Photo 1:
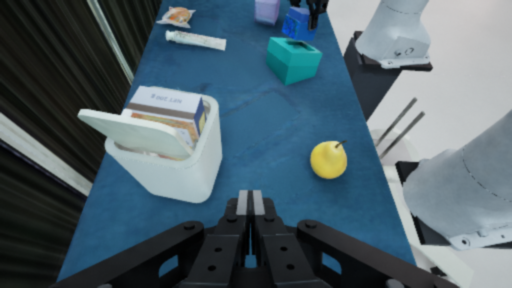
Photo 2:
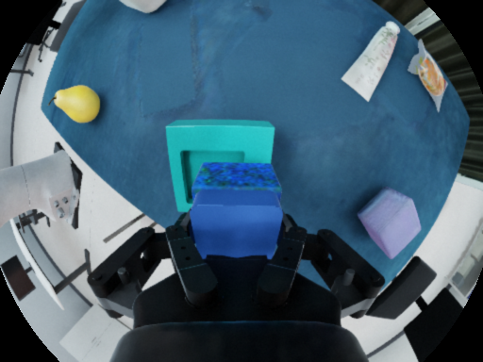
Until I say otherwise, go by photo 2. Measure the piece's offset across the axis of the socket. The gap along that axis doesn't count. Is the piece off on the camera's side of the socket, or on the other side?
the other side

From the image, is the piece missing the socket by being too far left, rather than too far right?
No

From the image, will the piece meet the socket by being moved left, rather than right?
Yes
